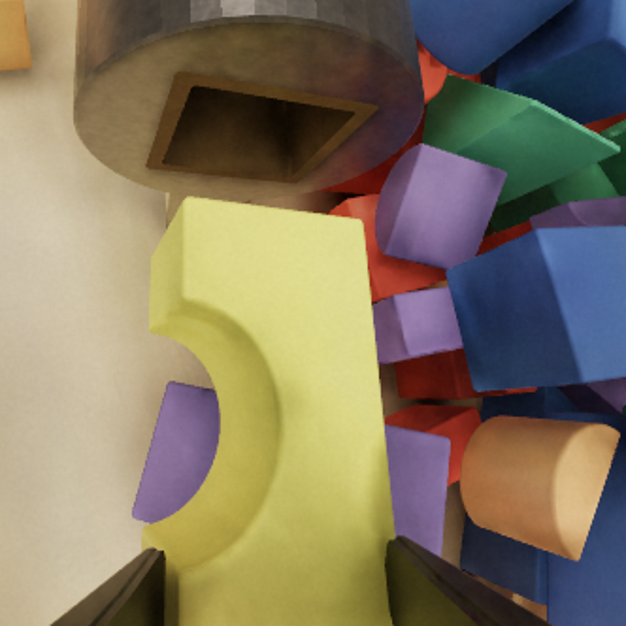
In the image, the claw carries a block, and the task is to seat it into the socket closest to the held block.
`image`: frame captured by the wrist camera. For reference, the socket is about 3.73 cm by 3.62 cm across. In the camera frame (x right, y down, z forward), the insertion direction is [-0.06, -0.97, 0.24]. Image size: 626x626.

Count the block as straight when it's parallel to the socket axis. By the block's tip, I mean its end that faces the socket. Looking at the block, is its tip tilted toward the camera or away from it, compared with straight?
away
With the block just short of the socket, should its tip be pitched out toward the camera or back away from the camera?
Out toward the camera
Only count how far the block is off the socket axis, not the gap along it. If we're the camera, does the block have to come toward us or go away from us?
away from us
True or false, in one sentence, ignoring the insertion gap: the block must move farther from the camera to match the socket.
True, it must move farther from the camera.
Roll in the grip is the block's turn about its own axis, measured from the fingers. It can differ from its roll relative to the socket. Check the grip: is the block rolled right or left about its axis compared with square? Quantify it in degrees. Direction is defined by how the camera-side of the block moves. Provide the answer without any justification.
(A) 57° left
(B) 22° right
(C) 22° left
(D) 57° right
B
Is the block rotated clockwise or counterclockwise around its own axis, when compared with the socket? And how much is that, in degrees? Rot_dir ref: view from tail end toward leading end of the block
clockwise, 1°
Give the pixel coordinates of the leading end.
(248,238)
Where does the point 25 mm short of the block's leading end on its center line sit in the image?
(252,354)
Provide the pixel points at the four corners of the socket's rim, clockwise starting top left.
(192,84), (357,112), (290,177), (161,164)
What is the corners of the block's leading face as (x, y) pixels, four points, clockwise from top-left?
(184,192), (365,217), (290,267), (150,255)
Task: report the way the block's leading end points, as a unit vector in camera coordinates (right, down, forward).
[-0.04, -0.95, 0.30]
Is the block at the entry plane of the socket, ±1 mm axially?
no
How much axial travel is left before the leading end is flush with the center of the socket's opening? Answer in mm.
26.6 mm
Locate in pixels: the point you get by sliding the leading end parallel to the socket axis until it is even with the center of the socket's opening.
(242,127)
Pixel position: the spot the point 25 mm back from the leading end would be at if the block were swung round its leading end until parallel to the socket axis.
(254,354)
